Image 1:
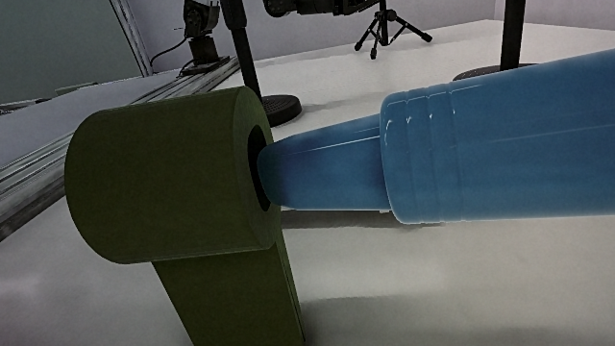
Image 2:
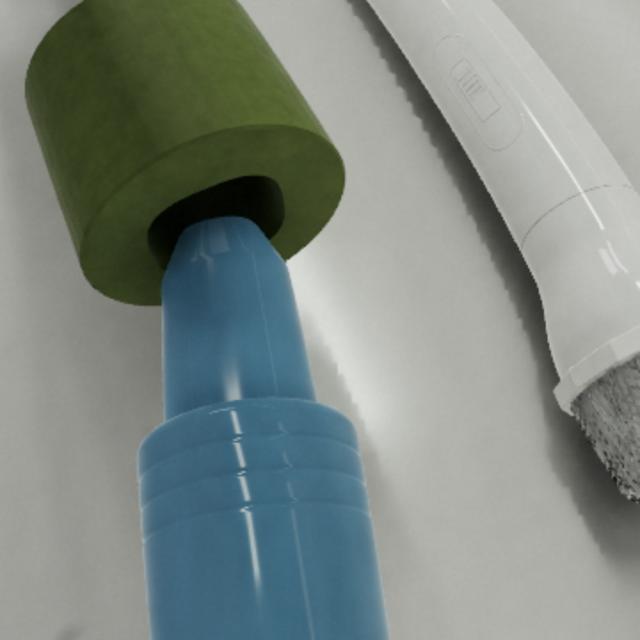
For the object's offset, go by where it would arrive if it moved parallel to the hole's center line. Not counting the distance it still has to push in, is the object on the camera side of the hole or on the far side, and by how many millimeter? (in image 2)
On the far side, 2.5 mm.
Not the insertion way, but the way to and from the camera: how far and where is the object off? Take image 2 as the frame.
2.5 mm too far from the camera
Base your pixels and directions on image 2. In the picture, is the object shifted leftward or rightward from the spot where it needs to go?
It's shifted leftward.
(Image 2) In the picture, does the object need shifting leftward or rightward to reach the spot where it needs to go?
It needs shifting rightward.
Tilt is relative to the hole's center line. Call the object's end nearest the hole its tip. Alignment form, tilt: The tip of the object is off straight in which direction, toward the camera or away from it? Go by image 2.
The tip is off straight by 7° away from the camera.
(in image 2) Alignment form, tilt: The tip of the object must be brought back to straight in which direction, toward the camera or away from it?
The tip must be brought back 7° toward the camera.
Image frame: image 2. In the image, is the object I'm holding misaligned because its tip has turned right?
Yes
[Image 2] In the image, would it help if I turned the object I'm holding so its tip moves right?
No
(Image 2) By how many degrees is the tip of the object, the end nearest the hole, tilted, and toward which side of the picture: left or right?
14° to the right
